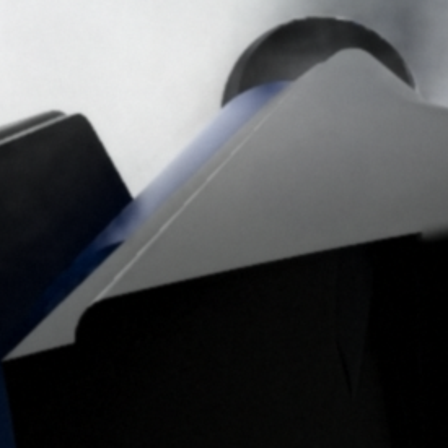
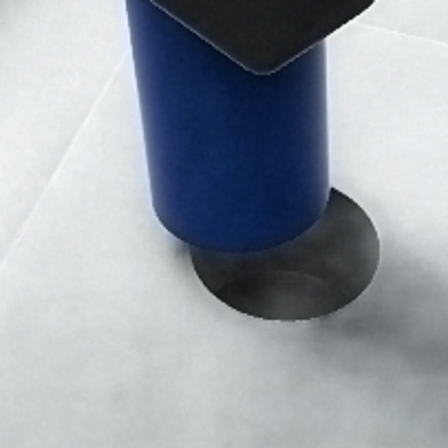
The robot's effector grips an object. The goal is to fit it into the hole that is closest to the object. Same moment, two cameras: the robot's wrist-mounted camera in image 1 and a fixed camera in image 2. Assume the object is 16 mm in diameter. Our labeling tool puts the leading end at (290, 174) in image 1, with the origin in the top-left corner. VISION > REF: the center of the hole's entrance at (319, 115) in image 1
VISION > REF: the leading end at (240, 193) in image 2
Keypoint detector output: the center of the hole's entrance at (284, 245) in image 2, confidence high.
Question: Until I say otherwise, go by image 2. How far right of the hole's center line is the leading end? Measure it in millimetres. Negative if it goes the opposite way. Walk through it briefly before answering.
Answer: Leading end at (240, 193), hole at (284, 245)
Gap along the axis ≈ 3.3 mm
Pushed straight in, it lands at (240, 217)
Its miss has a component of 45.2 px left
Scale that way ≈ 11.06 px/mm
Offset = 45.2 / 11.06 = 4.1 mm
So: -4.1
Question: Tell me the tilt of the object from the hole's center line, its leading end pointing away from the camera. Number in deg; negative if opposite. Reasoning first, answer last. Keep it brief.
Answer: Leading end at (240, 193)
10 mm back along its center line: (233, 108)
If it were straight, that would be at (241, 114)
The difference has a component of 5.7 px farther from the camera
At about 8.29 px/mm, that's 5.7 / 8.29 = 0.7 mm
Its tail end leans asin(0.7 / 10) = 4° that way, so its leading end points closer to the camera
So: -4
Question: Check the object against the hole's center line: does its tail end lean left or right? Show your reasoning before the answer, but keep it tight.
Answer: Leading end at (240, 193)
10 mm back along its center line: (233, 108)
If it were straight, that would be at (241, 114)
The difference has a component of 7.7 px left
At about 11.72 px/mm, that's 7.7 / 11.72 = 0.7 mm
Its tail end leans asin(0.7 / 10) = 4° that way, so its leading end points right
So: left
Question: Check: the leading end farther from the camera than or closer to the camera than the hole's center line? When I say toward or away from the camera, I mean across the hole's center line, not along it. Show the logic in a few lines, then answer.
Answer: Leading end at (240, 193), hole at (284, 245)
Gap along the axis ≈ 3.3 mm
Pushed straight in, it lands at (240, 217)
Its miss has a component of 27.3 px farther from the camera
Scale that way ≈ 8.33 px/mm
Offset = 27.3 / 8.33 = 3.3 mm
So: farther
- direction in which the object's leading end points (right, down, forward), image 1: [0.19, -0.19, 0.96]
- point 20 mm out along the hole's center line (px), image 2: (291, 85)
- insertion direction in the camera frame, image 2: [0.04, 0.65, 0.76]
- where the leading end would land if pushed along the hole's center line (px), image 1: (292, 169)
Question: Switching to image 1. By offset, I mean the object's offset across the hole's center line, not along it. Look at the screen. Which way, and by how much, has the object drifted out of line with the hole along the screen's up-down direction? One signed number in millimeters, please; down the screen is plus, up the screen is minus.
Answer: +4.7 mm
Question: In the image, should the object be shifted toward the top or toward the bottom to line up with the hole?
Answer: Toward the top
